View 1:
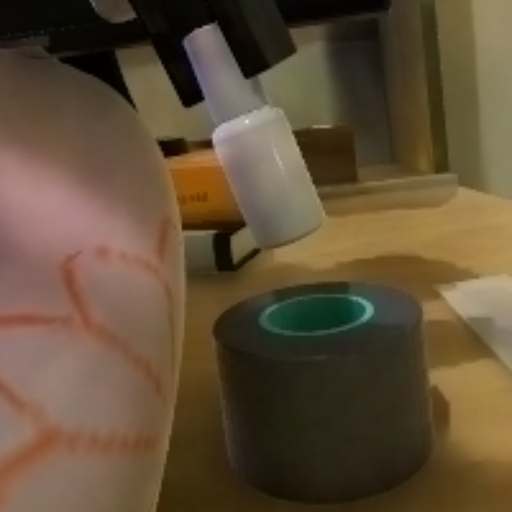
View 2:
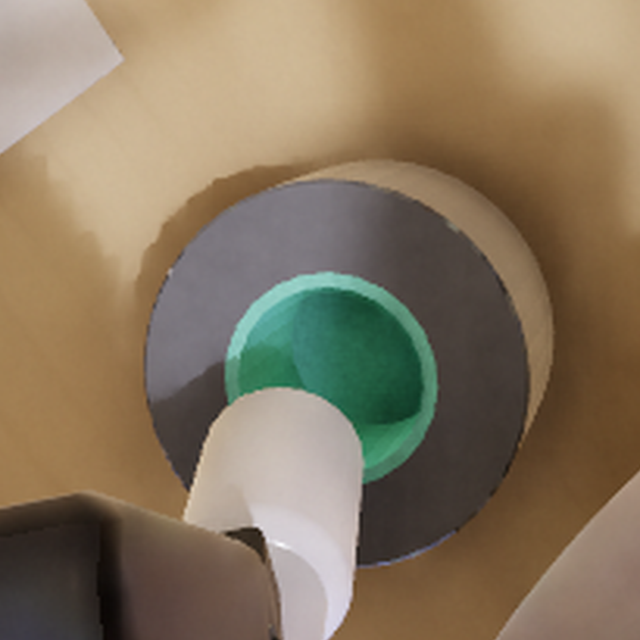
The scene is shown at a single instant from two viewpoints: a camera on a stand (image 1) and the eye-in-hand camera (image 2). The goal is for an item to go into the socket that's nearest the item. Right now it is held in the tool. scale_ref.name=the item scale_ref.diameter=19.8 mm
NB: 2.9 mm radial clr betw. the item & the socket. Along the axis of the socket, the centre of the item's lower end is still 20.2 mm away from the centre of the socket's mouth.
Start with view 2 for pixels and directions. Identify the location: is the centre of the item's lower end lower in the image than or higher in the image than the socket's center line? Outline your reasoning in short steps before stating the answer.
Leading end at (284, 456), socket at (329, 382)
Gap along the axis ≈ 20.2 mm
Pushed straight in, it lands at (321, 419)
Its miss has a component of 37.1 px toward the bottom of the picture
Scale that way ≈ 7.17 px/mm
Offset = 37.1 / 7.17 = 5.2 mm
=> Lower
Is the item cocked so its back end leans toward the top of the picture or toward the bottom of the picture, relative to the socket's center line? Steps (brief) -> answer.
Leading end at (284, 456)
20 mm back along its center line: (269, 537)
If it were straight, that would be at (238, 501)
The difference has a component of 35.3 px toward the bottom of the picture
At about 8.41 px/mm, that's 35.3 / 8.41 = 4.2 mm
Its back end leans asin(4.2 / 20) = 12° that way, so its leading end points toward the top of the picture
=> Down
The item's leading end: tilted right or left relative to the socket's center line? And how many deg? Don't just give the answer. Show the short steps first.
Leading end at (284, 456)
20 mm back along its center line: (269, 537)
If it were straight, that would be at (238, 501)
The difference has a component of 28.5 px right
At about 8.51 px/mm, that's 28.5 / 8.51 = 3.3 mm
Its back end leans asin(3.3 / 20) = 9° that way, so its leading end points left
=> Left, 9 degrees
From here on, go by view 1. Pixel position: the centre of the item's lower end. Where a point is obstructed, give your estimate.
(292, 235)
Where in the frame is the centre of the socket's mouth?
(315, 312)
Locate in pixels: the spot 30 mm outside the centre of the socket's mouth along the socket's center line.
(303, 198)
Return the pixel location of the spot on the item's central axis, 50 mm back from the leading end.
(218, 55)
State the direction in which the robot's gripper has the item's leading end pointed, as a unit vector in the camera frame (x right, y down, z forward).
[0.38, 0.92, 0.11]
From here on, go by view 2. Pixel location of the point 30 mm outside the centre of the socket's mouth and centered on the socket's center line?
(270, 435)
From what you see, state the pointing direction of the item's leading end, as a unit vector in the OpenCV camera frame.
[0.10, -0.51, 0.85]
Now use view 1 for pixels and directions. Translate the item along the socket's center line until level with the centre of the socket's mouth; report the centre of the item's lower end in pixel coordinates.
(300, 309)
